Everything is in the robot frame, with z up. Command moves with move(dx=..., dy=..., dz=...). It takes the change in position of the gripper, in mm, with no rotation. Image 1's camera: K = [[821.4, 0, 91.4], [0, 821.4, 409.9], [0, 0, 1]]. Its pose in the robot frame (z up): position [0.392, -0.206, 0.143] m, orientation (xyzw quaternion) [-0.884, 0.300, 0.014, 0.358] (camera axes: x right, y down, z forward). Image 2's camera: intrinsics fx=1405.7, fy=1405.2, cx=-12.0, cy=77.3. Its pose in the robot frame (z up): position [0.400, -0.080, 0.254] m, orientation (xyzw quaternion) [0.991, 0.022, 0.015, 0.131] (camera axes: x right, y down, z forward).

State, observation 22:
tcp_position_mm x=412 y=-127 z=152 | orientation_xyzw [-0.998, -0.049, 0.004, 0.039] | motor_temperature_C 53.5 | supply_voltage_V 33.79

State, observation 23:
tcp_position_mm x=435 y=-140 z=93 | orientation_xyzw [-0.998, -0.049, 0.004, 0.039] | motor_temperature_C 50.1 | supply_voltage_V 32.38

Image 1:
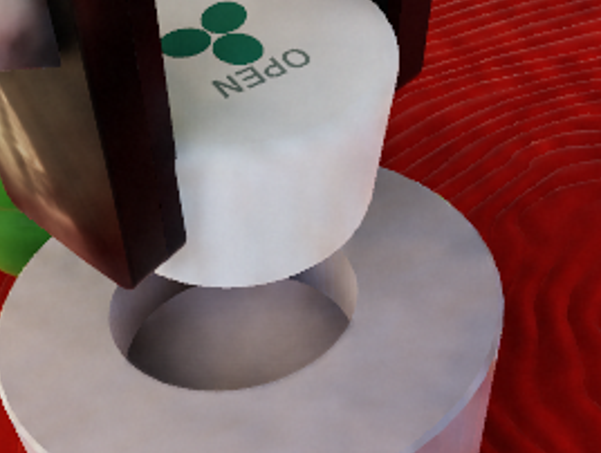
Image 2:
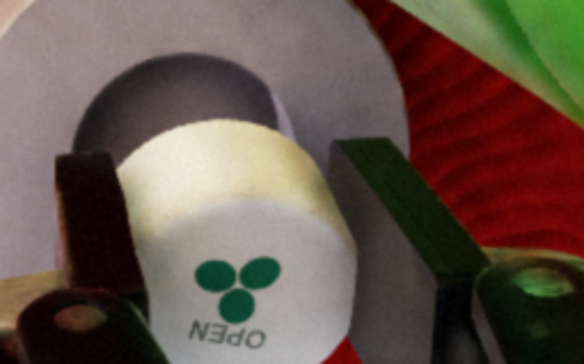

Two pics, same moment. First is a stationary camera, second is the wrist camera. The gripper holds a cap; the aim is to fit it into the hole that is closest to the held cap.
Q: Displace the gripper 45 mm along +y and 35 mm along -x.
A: move(dx=-35, dy=45, dz=0)
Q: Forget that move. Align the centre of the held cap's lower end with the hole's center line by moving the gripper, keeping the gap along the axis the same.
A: move(dx=-1, dy=2, dz=0)
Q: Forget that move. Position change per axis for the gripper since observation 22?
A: x=23 y=-13 z=-59
